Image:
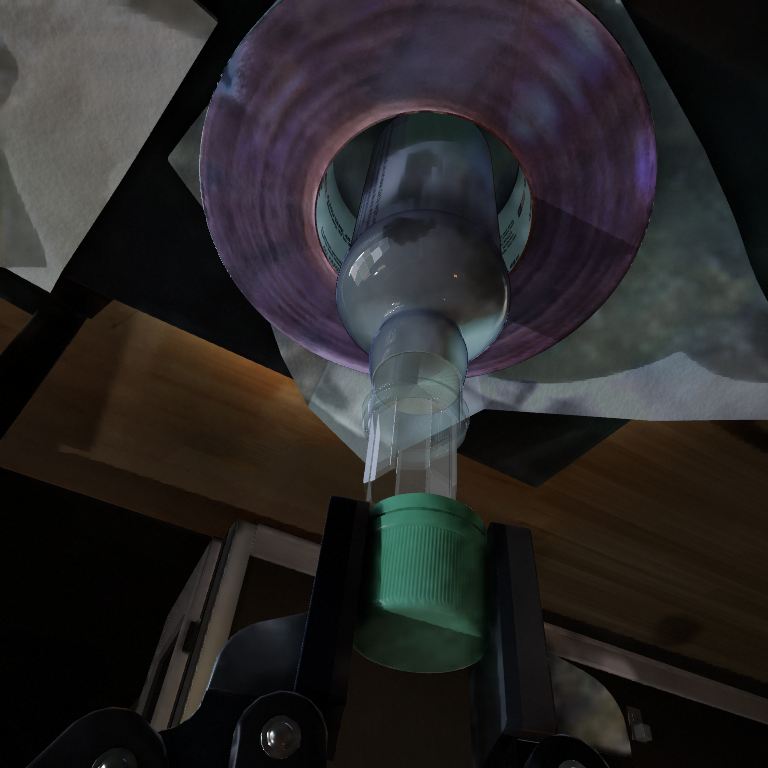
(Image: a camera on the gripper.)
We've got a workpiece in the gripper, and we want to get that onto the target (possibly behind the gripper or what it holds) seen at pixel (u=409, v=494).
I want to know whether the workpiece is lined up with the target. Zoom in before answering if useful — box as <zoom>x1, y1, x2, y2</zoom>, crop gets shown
<zoom>290, 430, 570, 710</zoom>
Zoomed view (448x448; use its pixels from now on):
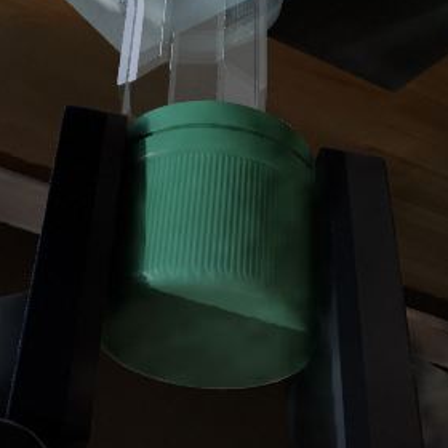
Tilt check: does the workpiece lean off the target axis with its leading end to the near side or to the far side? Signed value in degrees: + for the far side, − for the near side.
3
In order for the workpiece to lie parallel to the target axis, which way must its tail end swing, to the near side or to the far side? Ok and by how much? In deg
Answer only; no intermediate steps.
3° to the far side
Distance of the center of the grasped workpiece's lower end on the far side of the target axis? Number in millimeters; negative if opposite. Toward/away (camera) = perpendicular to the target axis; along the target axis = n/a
0
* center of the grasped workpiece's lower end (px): (213, 163)
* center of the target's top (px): (191, 102)
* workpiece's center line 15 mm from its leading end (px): (206, 275)
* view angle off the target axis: 55°
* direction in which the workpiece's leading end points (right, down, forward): [0.10, -0.65, 0.75]
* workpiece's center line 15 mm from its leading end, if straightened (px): (208, 279)
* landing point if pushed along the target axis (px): (215, 105)
